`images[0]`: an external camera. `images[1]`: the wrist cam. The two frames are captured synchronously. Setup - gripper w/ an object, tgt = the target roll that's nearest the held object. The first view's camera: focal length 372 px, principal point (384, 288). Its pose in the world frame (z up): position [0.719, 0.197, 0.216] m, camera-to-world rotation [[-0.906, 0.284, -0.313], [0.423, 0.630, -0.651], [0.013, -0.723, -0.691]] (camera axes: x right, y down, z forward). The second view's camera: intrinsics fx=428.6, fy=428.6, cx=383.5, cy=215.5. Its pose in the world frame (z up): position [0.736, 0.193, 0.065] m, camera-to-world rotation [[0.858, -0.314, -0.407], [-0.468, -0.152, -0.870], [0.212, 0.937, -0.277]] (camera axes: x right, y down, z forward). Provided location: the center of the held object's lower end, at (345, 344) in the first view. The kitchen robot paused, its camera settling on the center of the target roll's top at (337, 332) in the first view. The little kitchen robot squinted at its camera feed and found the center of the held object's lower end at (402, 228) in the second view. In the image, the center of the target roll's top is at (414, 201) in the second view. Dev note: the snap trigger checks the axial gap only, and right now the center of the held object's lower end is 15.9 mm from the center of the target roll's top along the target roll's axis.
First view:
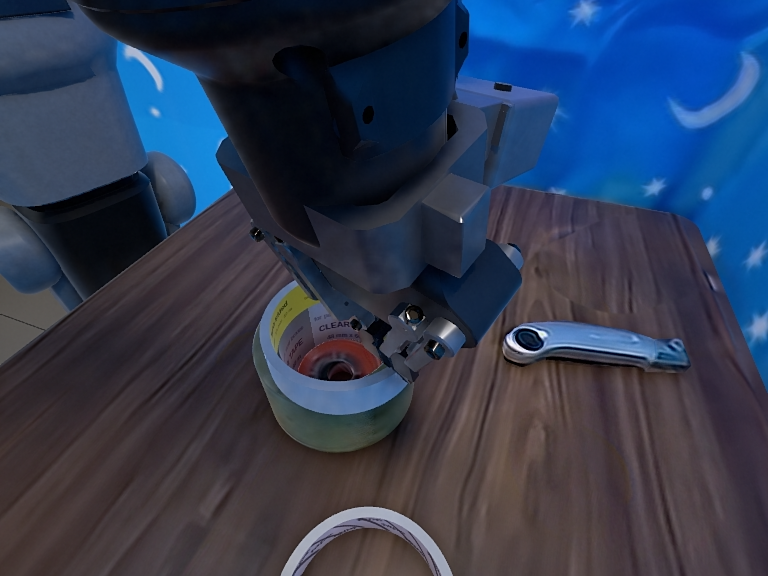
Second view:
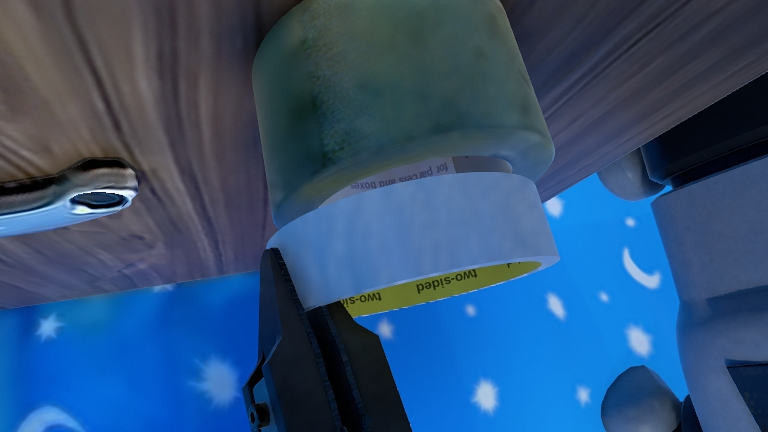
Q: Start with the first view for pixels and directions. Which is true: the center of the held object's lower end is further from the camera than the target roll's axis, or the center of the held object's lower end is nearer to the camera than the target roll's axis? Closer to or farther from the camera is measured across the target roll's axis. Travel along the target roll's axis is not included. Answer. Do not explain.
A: nearer
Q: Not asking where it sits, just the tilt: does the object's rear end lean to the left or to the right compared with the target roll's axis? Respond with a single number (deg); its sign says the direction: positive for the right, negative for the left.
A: 0
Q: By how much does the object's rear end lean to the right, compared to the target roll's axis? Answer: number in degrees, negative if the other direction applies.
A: 0
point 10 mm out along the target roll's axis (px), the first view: (336, 323)
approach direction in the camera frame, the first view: [-0.01, 0.72, 0.69]
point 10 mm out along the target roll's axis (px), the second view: (419, 224)
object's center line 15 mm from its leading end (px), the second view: (411, 269)
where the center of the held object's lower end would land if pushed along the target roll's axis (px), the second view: (392, 188)
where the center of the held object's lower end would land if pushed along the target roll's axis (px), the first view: (346, 359)
